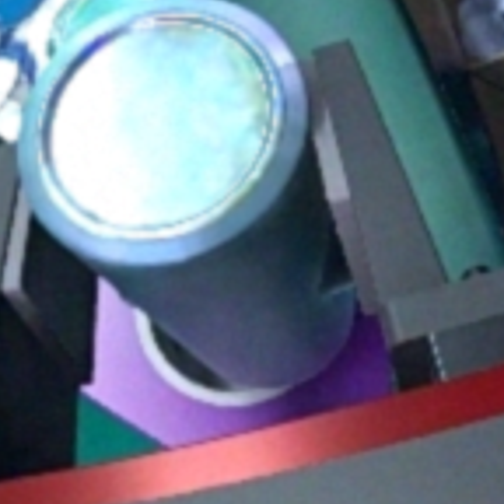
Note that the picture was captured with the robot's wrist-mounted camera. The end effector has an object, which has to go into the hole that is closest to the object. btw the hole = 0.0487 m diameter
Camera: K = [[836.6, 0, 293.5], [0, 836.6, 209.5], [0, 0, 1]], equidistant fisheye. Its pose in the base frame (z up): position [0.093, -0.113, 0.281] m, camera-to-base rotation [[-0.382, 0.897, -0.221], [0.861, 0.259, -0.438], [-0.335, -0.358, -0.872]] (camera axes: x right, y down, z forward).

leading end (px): [268, 304]
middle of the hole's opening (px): [232, 305]
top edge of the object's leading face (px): [270, 223]
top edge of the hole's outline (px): [234, 220]
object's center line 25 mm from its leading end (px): [252, 278]
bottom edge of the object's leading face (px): [266, 389]
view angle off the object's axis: 18°
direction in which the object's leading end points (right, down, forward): [0.13, 0.36, 0.92]
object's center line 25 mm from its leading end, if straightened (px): [259, 288]
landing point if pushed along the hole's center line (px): [270, 306]
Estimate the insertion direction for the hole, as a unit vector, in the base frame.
[0.00, -0.30, -0.95]
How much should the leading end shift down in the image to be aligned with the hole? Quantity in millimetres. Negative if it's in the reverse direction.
-0.5
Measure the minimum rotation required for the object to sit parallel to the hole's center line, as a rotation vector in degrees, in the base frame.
[-6, 4, -1]
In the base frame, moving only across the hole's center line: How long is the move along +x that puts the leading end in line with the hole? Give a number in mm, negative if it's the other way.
3.6
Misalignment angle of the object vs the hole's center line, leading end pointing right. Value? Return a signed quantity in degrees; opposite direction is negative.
4
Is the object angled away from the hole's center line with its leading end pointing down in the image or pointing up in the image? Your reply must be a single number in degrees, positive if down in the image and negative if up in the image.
6
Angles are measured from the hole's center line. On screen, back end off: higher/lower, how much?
Higher, 6°
